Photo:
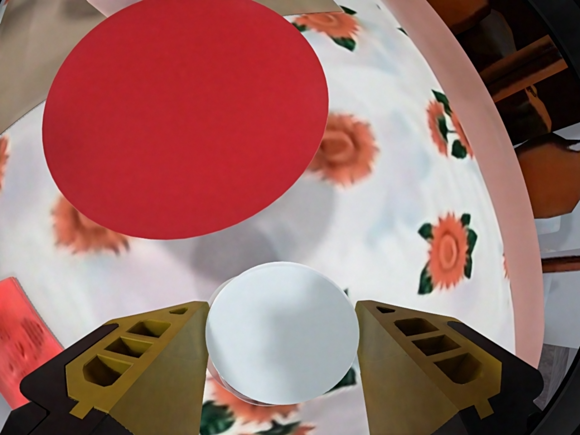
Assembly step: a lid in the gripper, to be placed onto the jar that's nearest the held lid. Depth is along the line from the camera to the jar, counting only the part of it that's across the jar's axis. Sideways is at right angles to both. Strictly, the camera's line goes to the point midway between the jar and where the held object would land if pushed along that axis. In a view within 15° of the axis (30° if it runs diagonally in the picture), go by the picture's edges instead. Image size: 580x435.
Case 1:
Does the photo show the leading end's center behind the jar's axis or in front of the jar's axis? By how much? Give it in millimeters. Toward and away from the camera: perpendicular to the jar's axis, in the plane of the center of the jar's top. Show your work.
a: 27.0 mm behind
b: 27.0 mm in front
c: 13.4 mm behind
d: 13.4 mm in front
Leading end at [282, 332], jar at [275, 360]
Gap along the axis ≈ 8.0 mm
Pushed straight on, it lands at [277, 326]
Its miss has a component of 27.7 px toward the viewer
Scale that way ≈ 2.07 px/mm
Offset = 27.7 / 2.07 = 13.4 mm
=> d
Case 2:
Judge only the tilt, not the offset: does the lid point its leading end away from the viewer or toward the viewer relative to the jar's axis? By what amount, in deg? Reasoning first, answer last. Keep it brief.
Leading end at [282, 332]
10 mm back along its center line: [282, 340]
If it were straight, that would be at [289, 340]
The difference has a component of 3.8 px toward the viewer
At about 2.48 px/mm, that's 3.8 / 2.48 = 1.5 mm
Its back end leans asin(1.5 / 10) = 9° that way, so its leading end points away from the viewer
=> Away, 9°
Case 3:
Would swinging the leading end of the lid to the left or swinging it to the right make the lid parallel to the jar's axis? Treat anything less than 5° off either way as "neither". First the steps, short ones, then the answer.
Leading end at [282, 332]
10 mm back along its center line: [282, 340]
If it were straight, that would be at [289, 340]
The difference has a component of 5.8 px to the left
At about 2.78 px/mm, that's 5.8 / 2.78 = 2.1 mm
Its back end leans asin(2.1 / 10) = 12° that way, so its leading end points to the right
=> Left
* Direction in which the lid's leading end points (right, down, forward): [-0.03, 0.14, 0.99]
